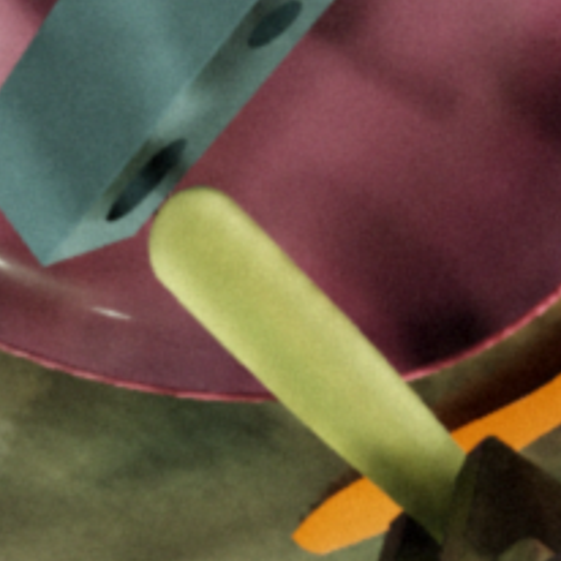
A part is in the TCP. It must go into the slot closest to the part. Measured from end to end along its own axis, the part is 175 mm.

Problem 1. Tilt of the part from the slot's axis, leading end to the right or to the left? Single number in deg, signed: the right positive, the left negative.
-6
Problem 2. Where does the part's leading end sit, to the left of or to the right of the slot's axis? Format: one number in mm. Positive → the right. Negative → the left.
-0.5
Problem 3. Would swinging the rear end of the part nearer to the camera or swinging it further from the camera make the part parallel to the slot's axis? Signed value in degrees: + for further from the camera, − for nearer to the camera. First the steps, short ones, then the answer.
If it were straight, the part would be seen about 74° from end-on
It's seen about 72° from end-on
Its rear end leans 74 - 72 = 2° nearer to the camera, so its leading end points further from the camera
Answer: 2
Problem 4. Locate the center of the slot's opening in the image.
[146, 181]
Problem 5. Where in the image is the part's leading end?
[162, 207]
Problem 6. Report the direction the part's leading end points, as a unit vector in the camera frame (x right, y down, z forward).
[-0.70, -0.69, 0.16]
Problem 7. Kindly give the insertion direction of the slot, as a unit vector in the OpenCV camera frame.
[-0.62, -0.77, 0.14]
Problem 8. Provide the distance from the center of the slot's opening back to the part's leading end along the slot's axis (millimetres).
4.5
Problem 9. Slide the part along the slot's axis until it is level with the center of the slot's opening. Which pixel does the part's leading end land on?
[146, 186]
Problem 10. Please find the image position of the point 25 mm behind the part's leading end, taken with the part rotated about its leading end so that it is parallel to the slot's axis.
[257, 328]
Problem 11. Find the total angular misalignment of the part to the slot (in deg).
6
